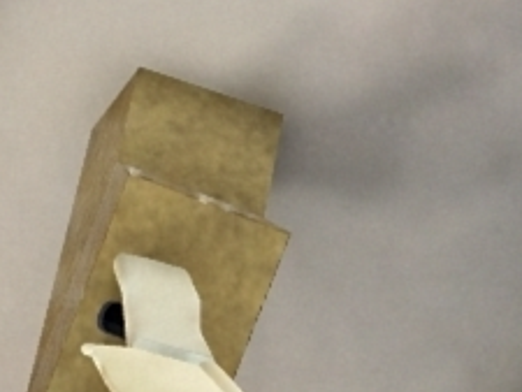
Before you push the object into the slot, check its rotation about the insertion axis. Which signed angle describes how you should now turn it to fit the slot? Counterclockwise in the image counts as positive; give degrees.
-6°

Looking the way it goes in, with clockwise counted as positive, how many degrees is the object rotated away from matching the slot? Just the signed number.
-6

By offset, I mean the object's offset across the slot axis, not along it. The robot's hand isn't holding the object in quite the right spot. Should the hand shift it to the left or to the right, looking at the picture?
It should shift it to the left.

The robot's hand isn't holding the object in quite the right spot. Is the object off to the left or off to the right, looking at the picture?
It's off to the right.

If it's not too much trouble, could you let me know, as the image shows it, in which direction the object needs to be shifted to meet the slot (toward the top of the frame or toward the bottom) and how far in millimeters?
Toward the bottom of the frame, 10 mm
